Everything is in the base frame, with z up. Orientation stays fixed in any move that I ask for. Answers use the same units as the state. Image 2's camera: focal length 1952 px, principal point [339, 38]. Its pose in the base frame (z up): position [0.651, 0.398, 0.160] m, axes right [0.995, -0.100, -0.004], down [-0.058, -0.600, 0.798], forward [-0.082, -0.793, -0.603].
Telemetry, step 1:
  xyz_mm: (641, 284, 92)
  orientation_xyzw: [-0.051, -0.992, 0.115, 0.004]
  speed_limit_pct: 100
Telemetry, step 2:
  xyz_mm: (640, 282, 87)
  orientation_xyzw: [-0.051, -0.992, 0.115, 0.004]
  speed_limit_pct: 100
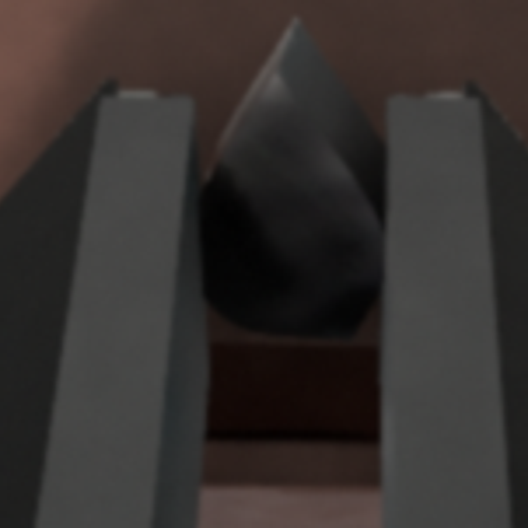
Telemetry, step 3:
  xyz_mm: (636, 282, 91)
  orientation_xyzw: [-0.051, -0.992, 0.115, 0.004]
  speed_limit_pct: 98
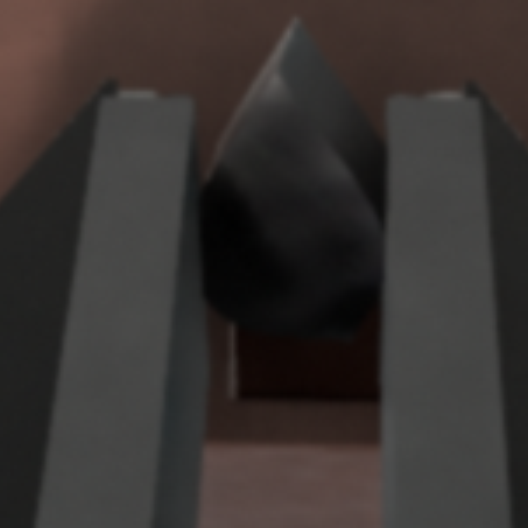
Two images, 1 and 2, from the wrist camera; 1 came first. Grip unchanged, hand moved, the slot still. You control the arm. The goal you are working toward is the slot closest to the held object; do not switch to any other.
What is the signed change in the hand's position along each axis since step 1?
(-5, -2, -1)
